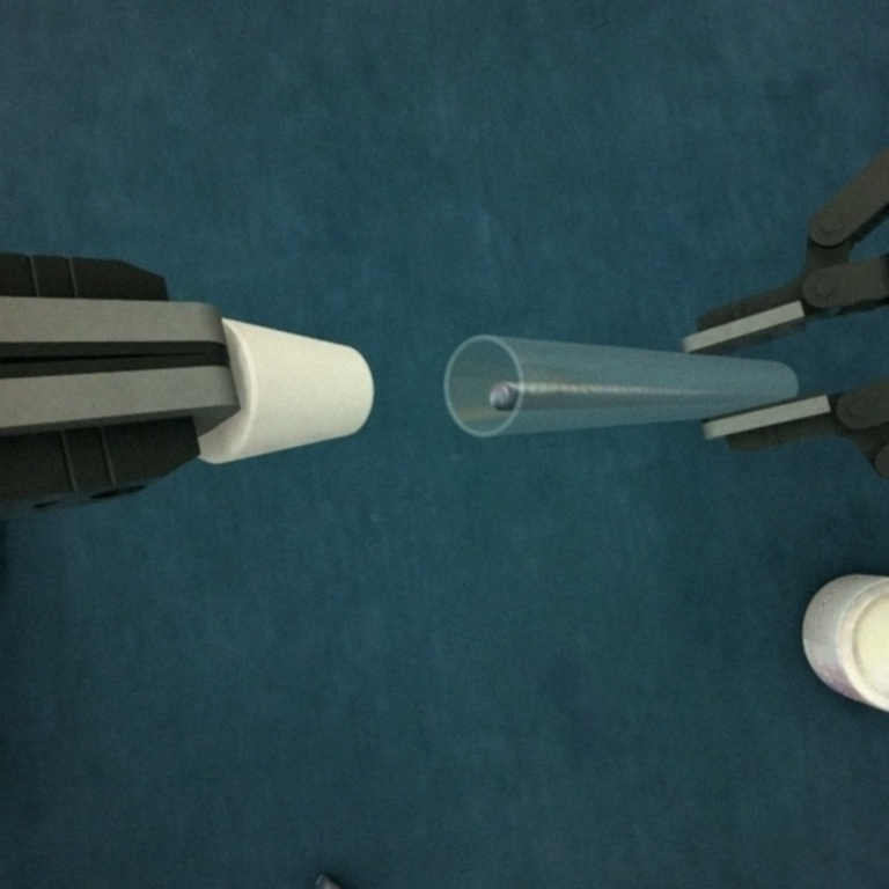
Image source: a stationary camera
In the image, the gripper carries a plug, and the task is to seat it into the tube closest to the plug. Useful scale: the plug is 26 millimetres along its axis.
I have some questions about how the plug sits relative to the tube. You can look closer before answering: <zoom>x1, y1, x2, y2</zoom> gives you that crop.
<zoom>150, 200, 590, 640</zoom>
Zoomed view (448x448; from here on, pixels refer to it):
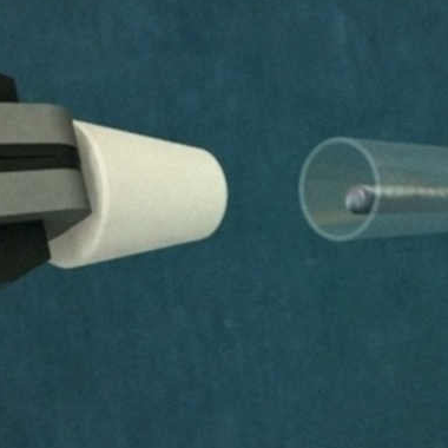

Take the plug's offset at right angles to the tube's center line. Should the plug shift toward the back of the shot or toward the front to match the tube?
Toward the front

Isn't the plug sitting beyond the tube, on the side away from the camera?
Yes

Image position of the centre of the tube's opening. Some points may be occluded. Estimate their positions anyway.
(336, 189)

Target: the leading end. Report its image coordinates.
(197, 194)

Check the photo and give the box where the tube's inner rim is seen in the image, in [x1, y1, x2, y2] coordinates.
[301, 144, 374, 234]

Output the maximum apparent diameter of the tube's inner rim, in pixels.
91

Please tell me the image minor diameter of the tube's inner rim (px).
72

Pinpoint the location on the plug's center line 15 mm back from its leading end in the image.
(123, 194)

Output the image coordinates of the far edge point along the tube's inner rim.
(301, 189)

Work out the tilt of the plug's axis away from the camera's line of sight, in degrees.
48

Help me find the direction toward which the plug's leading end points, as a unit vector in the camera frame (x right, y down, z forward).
[0.64, -0.06, 0.77]

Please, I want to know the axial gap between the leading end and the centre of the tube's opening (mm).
35.3

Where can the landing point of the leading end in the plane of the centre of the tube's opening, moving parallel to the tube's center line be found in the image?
(329, 193)

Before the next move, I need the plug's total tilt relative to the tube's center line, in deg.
1
